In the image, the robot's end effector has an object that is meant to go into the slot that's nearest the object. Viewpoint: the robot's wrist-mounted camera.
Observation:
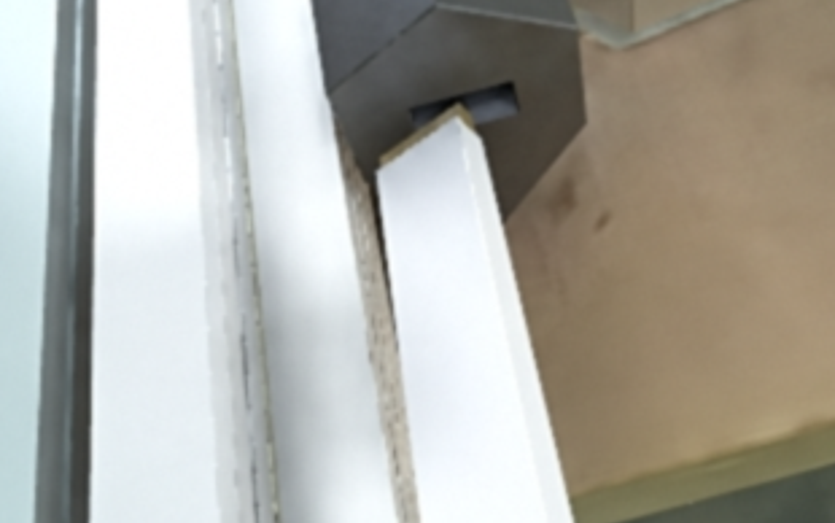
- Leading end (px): (424, 136)
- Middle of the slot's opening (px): (464, 110)
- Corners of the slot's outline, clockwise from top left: (406, 109), (513, 80), (519, 112), (416, 140)
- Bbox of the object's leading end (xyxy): [379, 102, 471, 169]
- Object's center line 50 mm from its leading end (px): (455, 306)
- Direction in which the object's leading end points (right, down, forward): [-0.15, -0.74, 0.65]
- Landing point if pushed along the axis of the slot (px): (422, 125)

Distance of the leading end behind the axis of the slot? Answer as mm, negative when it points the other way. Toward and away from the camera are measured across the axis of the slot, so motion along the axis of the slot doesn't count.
1

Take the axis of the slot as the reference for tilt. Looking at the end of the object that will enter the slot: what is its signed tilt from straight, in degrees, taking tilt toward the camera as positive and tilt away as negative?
-9°

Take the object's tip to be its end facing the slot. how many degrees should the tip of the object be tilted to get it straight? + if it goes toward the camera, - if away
+9°

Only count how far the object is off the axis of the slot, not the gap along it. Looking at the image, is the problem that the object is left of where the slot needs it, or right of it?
It's left of it.

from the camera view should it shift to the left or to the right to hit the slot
to the right

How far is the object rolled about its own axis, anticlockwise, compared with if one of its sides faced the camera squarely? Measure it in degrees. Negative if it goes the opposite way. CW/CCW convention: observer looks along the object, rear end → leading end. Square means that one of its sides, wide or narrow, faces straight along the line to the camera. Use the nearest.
31

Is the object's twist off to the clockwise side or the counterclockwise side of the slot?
counterclockwise

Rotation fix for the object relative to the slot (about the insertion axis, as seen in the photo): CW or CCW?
CW

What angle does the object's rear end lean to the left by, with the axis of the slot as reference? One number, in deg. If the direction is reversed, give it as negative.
1
